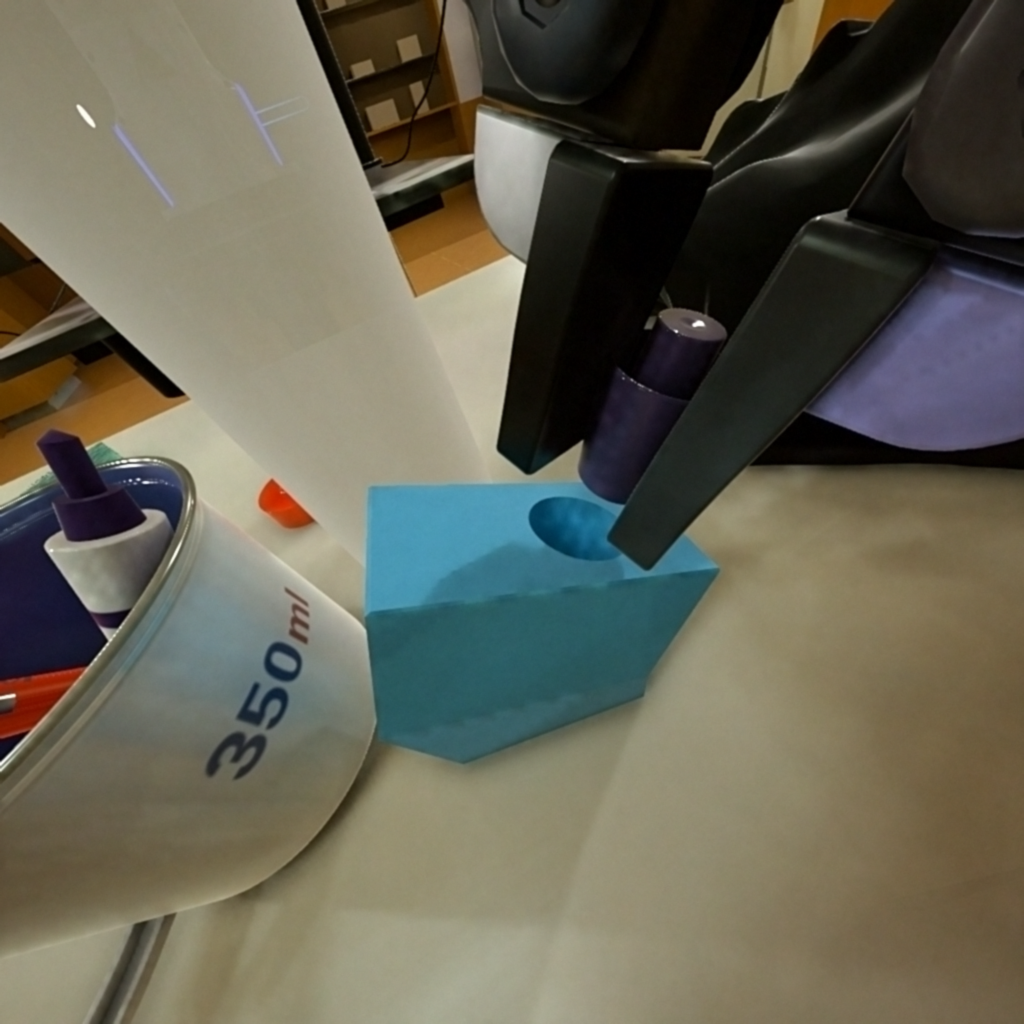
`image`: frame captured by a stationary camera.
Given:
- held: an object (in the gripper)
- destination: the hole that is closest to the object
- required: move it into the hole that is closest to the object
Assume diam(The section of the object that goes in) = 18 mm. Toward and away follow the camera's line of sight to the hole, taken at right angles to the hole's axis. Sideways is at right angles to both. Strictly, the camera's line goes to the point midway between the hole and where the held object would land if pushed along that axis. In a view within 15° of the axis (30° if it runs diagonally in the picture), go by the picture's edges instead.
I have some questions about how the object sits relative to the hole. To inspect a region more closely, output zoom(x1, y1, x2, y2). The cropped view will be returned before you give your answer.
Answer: zoom(400, 240, 760, 600)
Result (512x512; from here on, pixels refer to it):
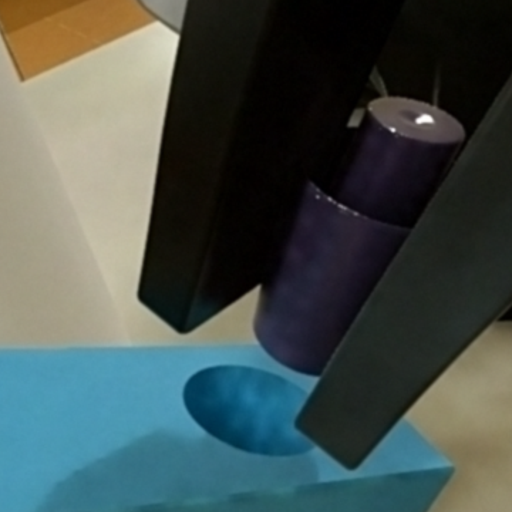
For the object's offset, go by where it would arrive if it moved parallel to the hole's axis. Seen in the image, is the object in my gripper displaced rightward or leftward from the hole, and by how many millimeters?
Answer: Rightward, 3.6 mm
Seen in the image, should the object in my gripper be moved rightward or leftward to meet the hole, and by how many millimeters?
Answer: Leftward, 3.6 mm
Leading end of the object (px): x=308, y=332
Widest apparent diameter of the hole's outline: 149 px
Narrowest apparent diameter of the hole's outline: 82 px
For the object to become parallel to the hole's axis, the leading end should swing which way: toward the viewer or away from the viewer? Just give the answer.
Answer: Toward
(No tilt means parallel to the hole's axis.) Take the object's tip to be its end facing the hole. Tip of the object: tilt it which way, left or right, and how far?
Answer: 4° to the right
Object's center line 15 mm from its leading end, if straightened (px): x=350, y=221
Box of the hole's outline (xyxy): [182, 364, 326, 456]
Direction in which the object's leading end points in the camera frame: [-0.11, 0.59, 0.80]
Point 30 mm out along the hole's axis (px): x=324, y=199
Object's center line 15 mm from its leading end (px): x=355, y=240
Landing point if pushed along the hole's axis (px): x=279, y=410
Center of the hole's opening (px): x=254, y=405
